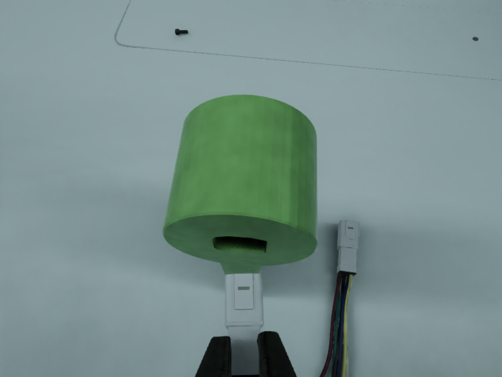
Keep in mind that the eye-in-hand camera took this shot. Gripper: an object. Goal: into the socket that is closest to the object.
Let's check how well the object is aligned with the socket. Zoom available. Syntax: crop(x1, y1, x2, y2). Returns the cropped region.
crop(130, 177, 330, 377)
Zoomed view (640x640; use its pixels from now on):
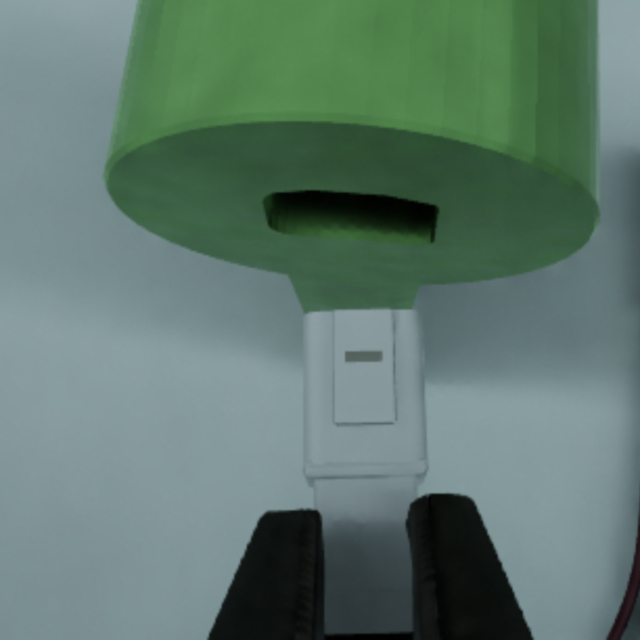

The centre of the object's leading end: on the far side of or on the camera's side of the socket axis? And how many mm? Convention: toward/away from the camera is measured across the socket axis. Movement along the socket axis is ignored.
Far side, 2.8 mm

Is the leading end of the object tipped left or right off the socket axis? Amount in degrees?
Left, 3°

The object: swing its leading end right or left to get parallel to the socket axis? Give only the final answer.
Right

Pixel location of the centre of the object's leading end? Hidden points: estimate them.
(363, 317)

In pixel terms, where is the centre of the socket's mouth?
(350, 217)

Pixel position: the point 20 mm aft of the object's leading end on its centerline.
(357, 551)

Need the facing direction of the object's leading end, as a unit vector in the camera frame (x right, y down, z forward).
[0.02, -0.89, 0.45]

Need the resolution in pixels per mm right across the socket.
10.6

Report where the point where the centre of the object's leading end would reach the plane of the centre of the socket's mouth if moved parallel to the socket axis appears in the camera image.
(371, 228)
